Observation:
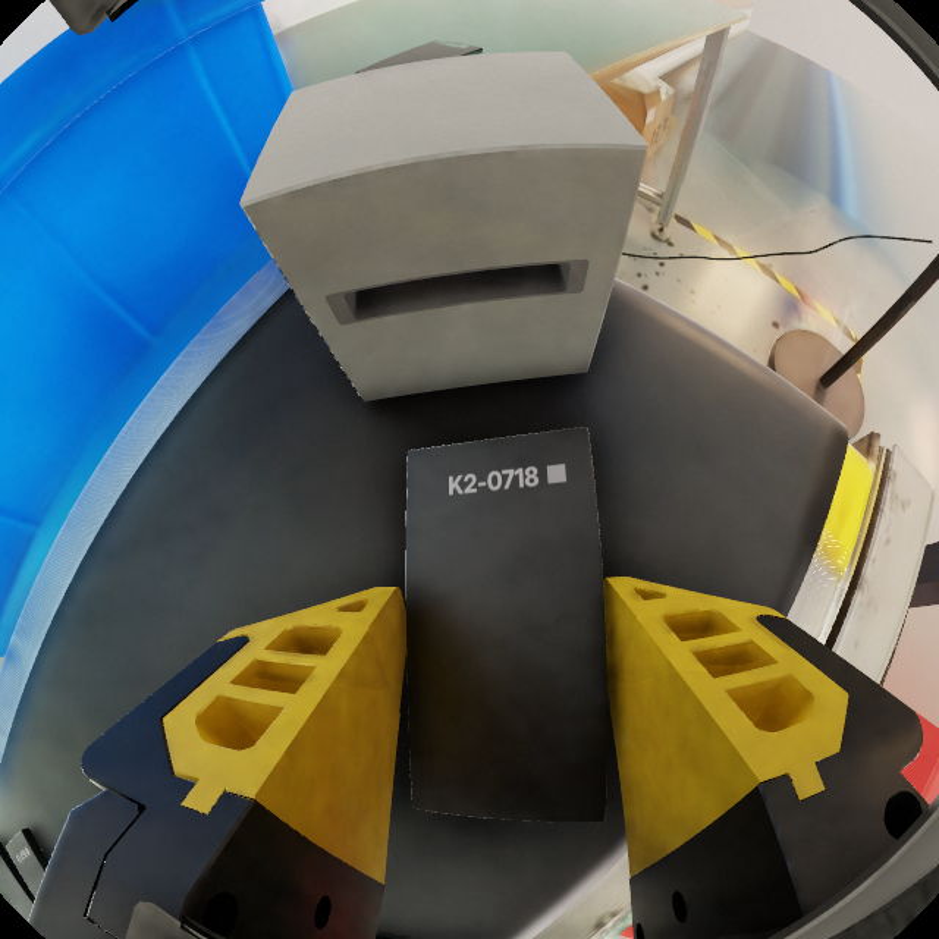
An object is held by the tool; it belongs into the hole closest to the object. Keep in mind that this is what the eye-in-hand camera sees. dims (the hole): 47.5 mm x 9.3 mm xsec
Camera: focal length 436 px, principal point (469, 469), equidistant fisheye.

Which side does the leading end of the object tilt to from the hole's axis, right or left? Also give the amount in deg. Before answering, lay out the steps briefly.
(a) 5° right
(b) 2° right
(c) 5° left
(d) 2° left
Leading end at (496, 442)
50 mm back along its center line: (504, 657)
If it were straight, that would be at (523, 655)
The difference has a component of 19.5 px left
At about 4.59 px/mm, that's 19.5 / 4.59 = 4.2 mm
Its rear end leans asin(4.2 / 50) = 5° that way, so its leading end points right
So: a

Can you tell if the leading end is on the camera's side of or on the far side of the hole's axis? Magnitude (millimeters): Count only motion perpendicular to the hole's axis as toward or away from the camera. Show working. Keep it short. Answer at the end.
Leading end at (496, 442), hole at (458, 289)
Gap along the axis ≈ 24.7 mm
Pushed straight in, it lands at (483, 356)
Its miss has a component of 69.9 px away from the camera
Scale that way ≈ 2.52 px/mm
Offset = 69.9 / 2.52 = 27.7 mm
So: far side, 27.7 mm

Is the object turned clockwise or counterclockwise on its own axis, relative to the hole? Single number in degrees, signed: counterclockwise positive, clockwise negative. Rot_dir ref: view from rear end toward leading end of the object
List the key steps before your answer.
Across its leading end, its midline runs from (411, 453) to (588, 430)
Matched to the hole, that would run from (405, 447) to (587, 438)
So it's rolled about 13° counterclockwise
So: 13

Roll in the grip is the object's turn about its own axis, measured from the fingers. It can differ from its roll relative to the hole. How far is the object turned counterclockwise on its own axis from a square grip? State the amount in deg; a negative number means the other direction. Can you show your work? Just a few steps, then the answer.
Across its leading end, its midline runs from (411, 453) to (588, 430)
Square in the fingers, that would run from (405, 446) to (587, 438)
So it's rolled about 13° counterclockwise
So: 13

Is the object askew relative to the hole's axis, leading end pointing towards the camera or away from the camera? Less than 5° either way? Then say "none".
none

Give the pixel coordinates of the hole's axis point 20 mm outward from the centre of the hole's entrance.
(468, 367)

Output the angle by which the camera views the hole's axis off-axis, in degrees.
48°

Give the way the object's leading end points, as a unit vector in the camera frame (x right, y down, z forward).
[-0.02, -0.95, 0.31]
